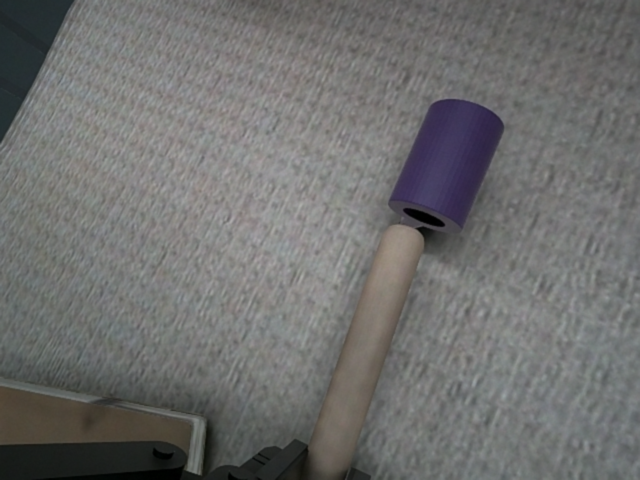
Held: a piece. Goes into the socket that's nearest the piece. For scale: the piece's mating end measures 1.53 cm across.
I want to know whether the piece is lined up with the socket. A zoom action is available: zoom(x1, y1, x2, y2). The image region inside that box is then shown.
zoom(330, 130, 560, 360)
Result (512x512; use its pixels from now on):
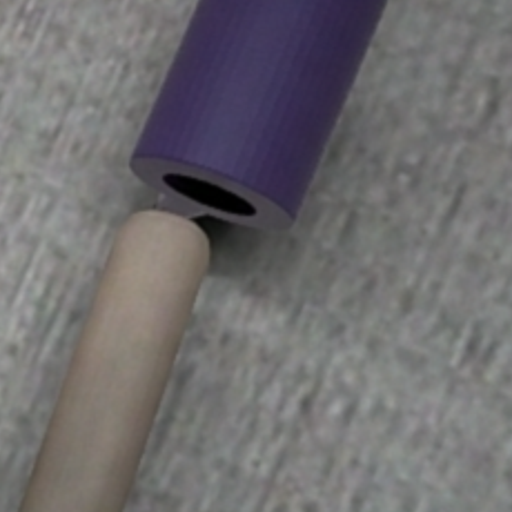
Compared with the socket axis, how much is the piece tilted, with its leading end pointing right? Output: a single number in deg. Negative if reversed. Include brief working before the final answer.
Leading end at (172, 219)
30 mm back along its center line: (113, 399)
If it were straight, that would be at (97, 393)
The difference has a component of 17.0 px right
At about 6.56 px/mm, that's 17.0 / 6.56 = 2.6 mm
Its tail end leans asin(2.6 / 30) = 5° that way, so its leading end points left
So: -5
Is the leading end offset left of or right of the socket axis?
left
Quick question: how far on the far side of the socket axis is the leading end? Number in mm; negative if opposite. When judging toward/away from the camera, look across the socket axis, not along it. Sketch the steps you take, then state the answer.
Leading end at (172, 219), socket at (208, 195)
Gap along the axis ≈ 7.7 mm
Pushed straight in, it lands at (190, 175)
Its miss has a component of 11.9 px toward the camera
Scale that way ≈ 1.46 px/mm
Offset = 11.9 / 1.46 = 8.2 mm
So: -8.2
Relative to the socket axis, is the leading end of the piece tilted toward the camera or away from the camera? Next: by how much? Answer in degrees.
2° away
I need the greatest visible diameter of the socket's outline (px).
101
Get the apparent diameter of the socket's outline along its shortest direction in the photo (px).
23
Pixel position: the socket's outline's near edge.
(214, 184)
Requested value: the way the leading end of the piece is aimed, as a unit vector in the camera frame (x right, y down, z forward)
[0.33, -0.94, 0.12]
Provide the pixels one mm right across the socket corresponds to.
6.1
